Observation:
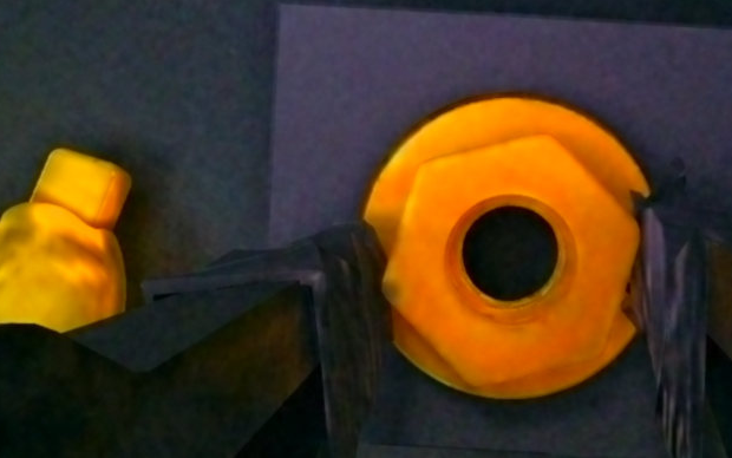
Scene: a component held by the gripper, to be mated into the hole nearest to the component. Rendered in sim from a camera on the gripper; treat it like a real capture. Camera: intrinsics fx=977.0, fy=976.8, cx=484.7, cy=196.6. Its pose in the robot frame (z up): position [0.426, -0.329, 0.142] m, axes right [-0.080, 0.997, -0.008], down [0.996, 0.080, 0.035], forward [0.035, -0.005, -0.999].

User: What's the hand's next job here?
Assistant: It's lined up and straight, so push it straight in.
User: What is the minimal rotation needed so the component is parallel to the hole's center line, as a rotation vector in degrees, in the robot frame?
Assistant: [-1, -1, 0]
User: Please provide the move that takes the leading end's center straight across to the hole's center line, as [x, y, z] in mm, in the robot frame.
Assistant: [-0.2, -0.1, 0.0]
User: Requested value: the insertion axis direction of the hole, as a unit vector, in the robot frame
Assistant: [0.00, 0.00, -1.00]
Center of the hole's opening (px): (508, 242)
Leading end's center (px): (510, 248)
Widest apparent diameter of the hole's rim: 300 px
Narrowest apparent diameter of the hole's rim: 297 px
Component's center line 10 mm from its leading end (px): (510, 258)
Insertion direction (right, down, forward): [0.01, -0.03, 1.00]
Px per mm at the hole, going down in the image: 8.3
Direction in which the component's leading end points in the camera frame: [0.02, -0.05, 1.00]
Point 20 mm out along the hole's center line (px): (511, 259)
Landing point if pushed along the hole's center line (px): (509, 244)
